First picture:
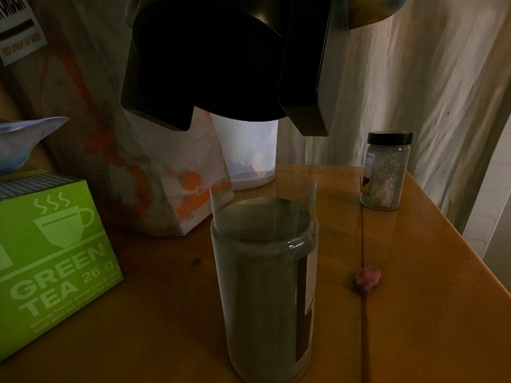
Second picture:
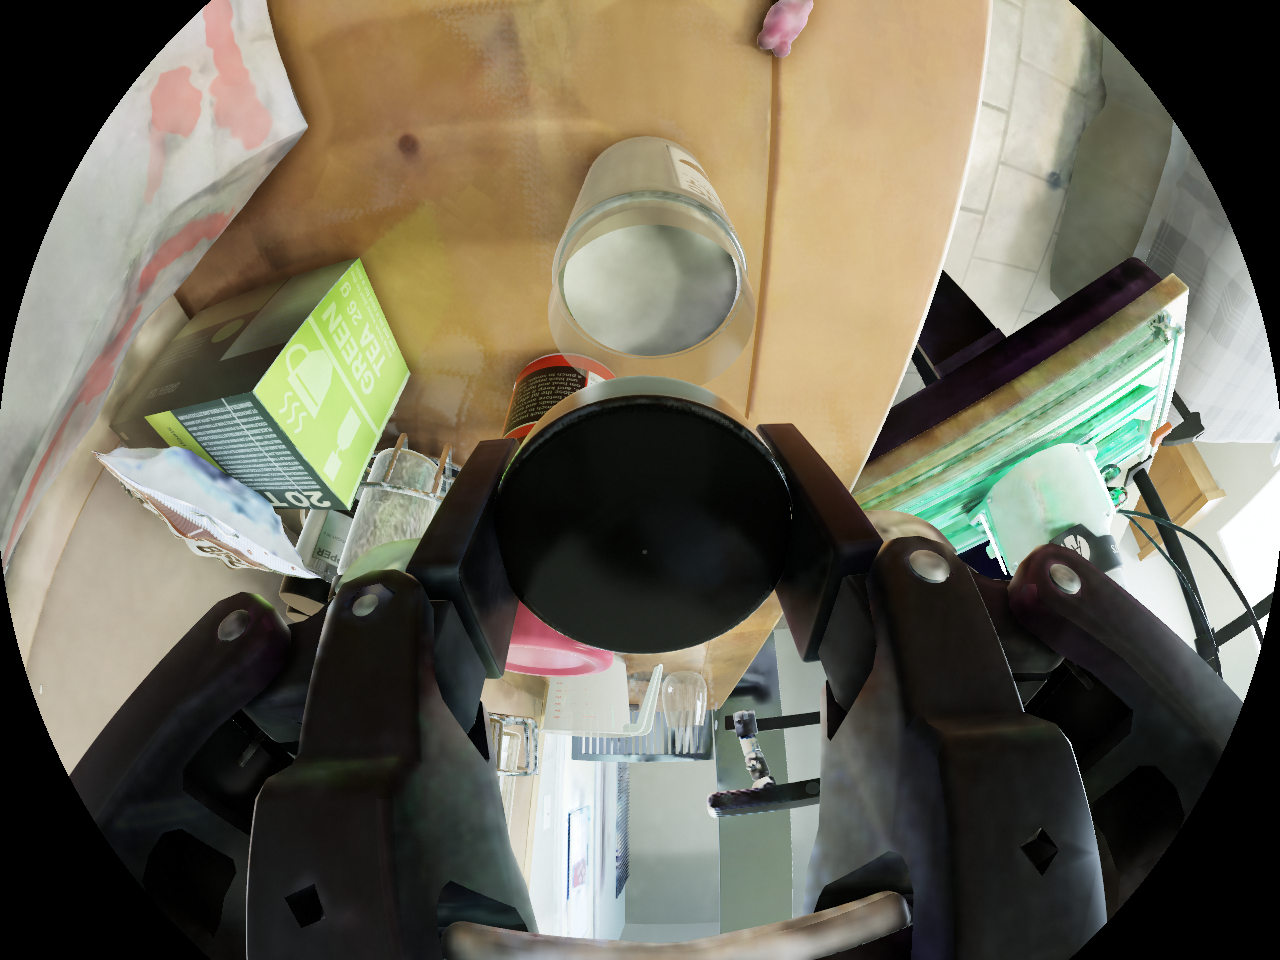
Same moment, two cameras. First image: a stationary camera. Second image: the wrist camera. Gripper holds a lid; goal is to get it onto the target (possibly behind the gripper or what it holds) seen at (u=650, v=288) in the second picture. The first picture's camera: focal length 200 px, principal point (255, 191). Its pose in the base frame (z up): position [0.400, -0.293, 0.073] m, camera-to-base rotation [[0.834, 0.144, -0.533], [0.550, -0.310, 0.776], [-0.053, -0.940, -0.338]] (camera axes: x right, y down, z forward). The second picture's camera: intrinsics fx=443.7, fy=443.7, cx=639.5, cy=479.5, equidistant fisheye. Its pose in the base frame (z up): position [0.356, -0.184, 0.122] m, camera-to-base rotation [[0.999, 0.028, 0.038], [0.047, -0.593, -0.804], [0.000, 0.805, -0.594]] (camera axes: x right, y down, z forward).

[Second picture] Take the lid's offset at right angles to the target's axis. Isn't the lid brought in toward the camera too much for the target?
No
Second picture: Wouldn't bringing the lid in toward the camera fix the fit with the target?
Yes
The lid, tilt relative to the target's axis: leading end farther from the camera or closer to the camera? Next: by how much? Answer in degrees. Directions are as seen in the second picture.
Farther, 28 deg
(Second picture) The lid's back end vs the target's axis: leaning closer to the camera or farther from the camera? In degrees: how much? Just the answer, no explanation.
Closer, 28 deg
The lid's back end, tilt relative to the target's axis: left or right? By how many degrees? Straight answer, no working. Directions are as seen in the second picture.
Right, 1 deg
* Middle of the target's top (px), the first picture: (263, 214)
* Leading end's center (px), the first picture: (225, 84)
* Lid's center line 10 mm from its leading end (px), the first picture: (233, 50)
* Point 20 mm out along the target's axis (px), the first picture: (261, 165)
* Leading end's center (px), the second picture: (643, 508)
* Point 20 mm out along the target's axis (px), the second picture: (652, 341)
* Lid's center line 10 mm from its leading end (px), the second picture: (644, 542)
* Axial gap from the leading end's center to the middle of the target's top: 45.8 mm
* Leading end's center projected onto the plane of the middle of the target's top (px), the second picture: (642, 343)
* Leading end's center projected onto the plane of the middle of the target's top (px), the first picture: (239, 230)
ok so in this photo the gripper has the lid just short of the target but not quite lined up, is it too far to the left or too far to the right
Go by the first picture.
too far to the left
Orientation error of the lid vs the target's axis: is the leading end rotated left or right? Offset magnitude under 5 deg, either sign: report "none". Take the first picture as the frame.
Left
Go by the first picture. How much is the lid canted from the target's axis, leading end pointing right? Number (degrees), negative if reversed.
-15
